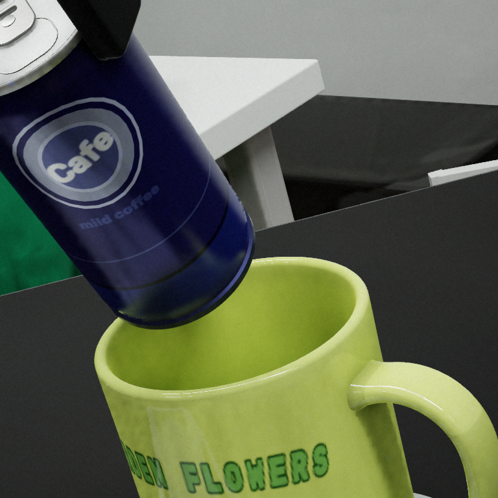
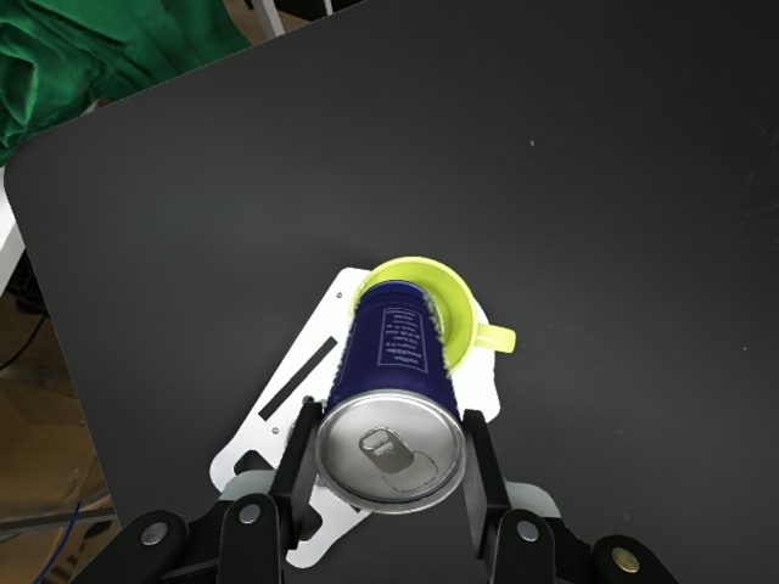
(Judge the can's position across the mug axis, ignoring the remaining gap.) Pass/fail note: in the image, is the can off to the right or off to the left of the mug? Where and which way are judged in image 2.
Off to the left
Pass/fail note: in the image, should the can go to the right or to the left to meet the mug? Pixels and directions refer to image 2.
To the right
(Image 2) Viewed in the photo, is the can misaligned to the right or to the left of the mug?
Left
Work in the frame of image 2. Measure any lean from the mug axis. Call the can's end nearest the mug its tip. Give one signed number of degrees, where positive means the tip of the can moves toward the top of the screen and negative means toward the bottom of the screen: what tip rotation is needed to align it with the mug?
-27
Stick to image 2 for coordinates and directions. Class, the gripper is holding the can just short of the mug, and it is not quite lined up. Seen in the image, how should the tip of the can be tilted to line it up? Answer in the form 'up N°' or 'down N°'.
down 27°
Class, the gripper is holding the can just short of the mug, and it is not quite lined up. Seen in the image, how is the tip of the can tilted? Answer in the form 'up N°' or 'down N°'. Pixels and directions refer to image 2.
up 27°
